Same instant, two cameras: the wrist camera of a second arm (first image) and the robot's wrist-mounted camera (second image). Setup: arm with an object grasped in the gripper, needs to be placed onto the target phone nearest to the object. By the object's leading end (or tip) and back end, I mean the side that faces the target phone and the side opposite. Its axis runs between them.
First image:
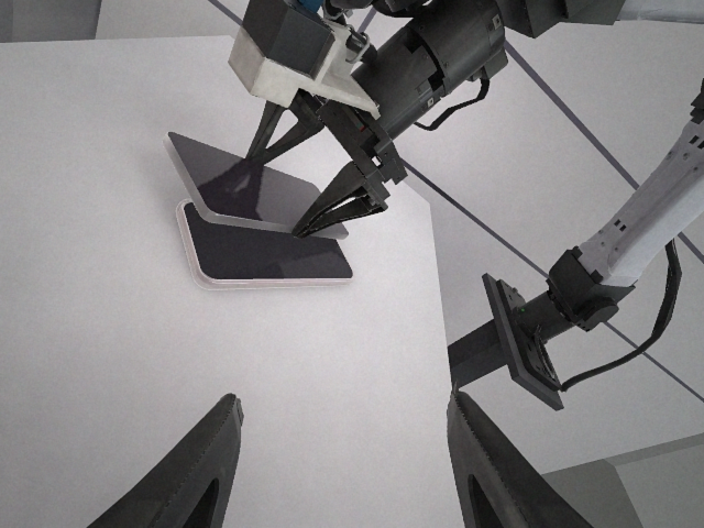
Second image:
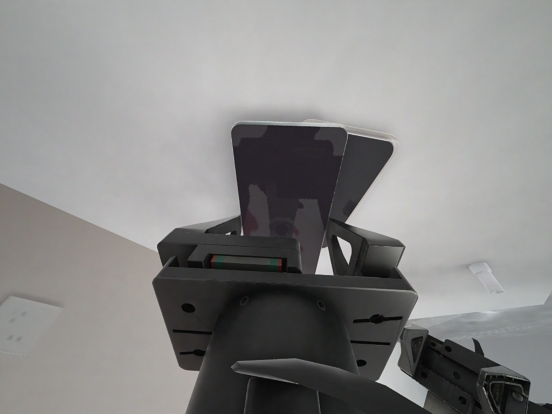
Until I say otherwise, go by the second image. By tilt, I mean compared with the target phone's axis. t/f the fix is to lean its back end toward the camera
false

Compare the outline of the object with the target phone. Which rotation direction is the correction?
Clockwise

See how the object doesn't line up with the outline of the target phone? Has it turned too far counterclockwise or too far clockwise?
counterclockwise

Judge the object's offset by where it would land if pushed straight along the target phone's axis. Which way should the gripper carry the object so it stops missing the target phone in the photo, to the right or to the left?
It should carry it to the right.
